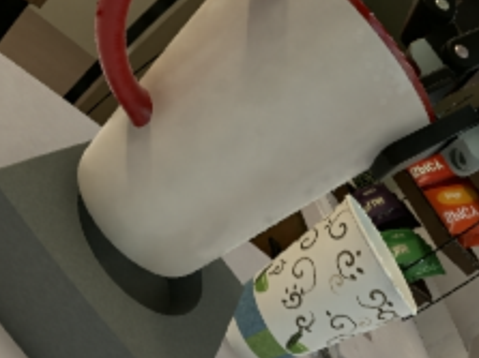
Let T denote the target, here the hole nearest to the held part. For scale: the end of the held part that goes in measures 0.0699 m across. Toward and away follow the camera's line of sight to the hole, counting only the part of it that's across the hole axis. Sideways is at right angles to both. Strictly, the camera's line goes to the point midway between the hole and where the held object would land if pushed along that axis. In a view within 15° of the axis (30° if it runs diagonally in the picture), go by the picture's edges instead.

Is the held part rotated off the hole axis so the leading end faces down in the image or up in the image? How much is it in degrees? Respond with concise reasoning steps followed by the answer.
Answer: Leading end at (141, 209)
50 mm back along its center line: (231, 131)
If it were straight, that would be at (234, 134)
The difference has a component of 5.0 px up in the image
At about 2.72 px/mm, that's 5.0 / 2.72 = 1.8 mm
Its rear end leans asin(1.8 / 50) = 2° that way, so its leading end points down in the image
Final answer: down, 2°
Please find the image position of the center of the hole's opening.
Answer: (145, 239)
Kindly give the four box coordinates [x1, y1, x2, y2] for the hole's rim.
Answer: [77, 171, 202, 316]
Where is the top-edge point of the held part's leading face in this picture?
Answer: (91, 150)
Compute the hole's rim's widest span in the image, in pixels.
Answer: 169 px
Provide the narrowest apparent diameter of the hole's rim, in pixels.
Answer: 89 px
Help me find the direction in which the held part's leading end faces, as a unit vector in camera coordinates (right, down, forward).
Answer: [-0.68, 0.55, 0.48]
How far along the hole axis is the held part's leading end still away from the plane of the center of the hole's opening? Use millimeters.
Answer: 6.1 mm
